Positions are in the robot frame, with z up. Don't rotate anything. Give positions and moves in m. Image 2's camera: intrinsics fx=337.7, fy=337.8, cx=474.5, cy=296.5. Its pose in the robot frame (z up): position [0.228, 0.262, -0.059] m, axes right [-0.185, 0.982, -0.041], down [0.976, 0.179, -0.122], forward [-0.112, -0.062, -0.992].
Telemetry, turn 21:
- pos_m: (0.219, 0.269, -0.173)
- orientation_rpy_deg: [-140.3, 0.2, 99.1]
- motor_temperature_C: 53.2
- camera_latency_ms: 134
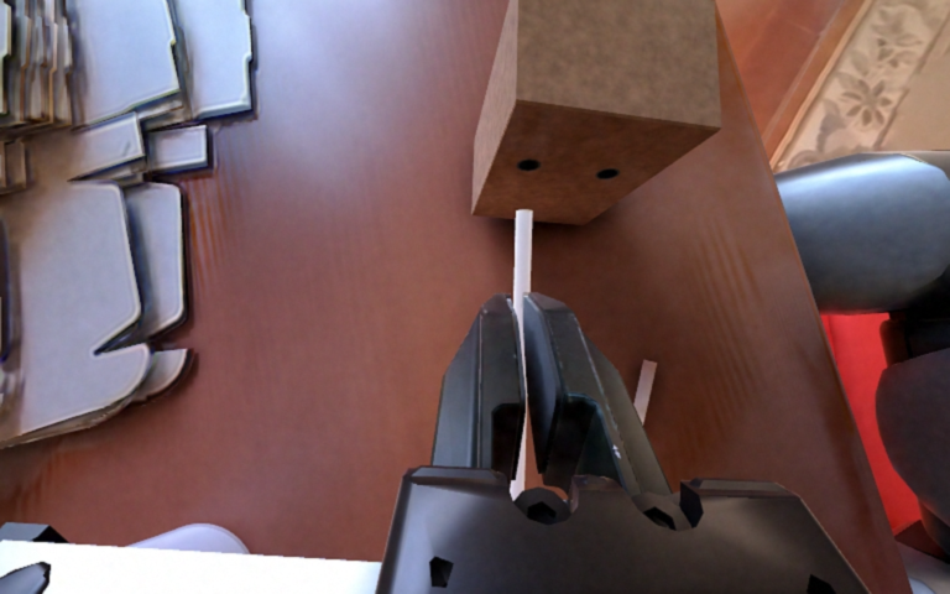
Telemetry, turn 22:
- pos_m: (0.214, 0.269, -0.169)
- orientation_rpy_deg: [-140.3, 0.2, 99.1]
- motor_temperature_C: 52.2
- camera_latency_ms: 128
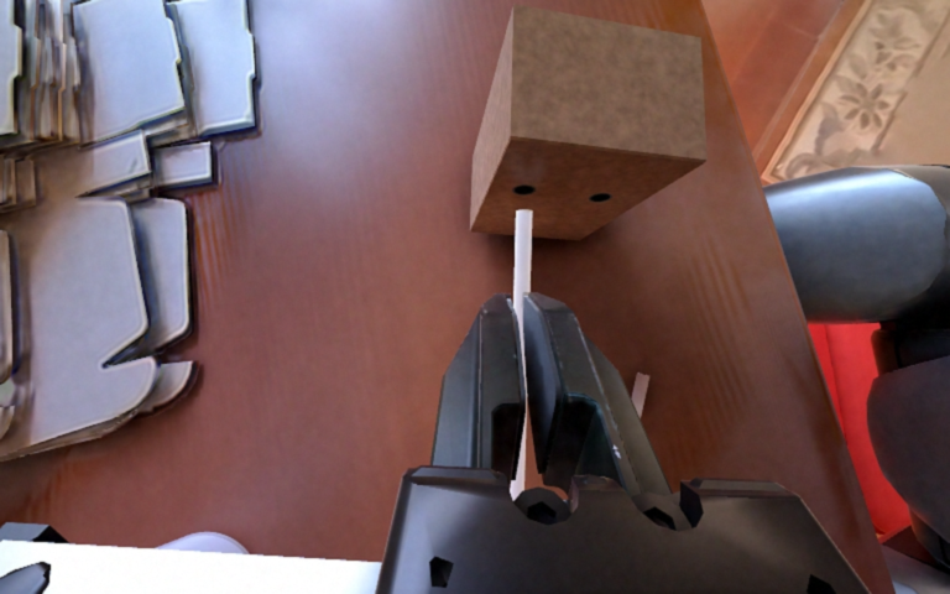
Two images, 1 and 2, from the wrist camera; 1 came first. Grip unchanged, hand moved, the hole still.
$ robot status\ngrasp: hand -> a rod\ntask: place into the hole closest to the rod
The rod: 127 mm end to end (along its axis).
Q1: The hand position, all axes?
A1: (0.214, 0.269, -0.169)

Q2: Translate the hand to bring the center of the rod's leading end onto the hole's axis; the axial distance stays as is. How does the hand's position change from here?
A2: (0.000, 0.000, 0.000)

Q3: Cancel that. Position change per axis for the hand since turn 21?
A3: (-0.005, 0.000, 0.004)
